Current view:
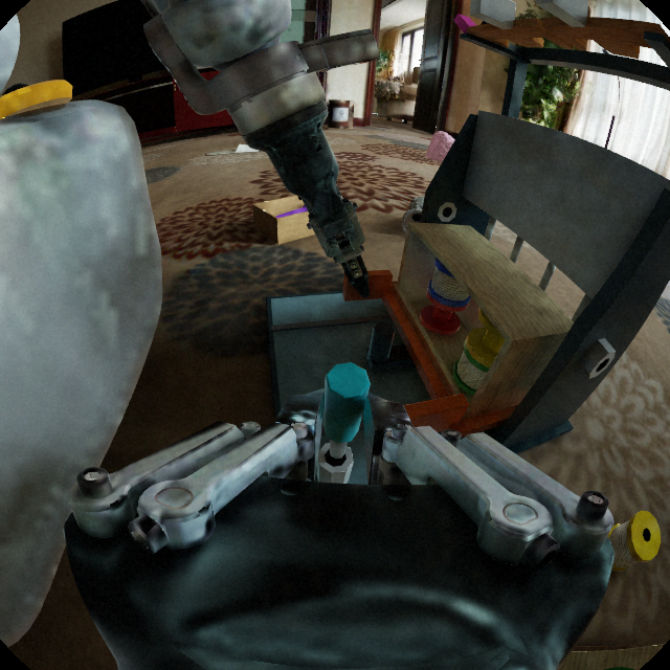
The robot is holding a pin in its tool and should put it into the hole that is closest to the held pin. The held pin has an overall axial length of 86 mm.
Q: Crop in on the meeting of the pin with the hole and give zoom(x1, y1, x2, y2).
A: zoom(290, 410, 400, 520)
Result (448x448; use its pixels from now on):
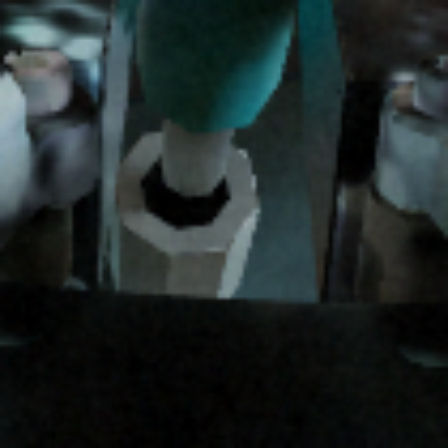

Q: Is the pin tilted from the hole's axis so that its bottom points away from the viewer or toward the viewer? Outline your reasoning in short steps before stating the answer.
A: If it were straight, the pin would be seen about 26° from end-on
It's seen about 21° from end-on
Its top leans 26 - 21 = 5° toward the viewer, so its bottom points away from the viewer
Answer: away

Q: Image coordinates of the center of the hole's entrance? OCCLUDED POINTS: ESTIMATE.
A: (185, 189)

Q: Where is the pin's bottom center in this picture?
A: (190, 182)

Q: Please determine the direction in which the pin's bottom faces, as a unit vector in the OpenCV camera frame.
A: [-0.05, 0.68, 0.74]

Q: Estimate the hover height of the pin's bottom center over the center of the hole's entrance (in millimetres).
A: 2.0

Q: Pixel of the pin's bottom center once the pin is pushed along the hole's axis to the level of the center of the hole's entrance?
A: (189, 187)
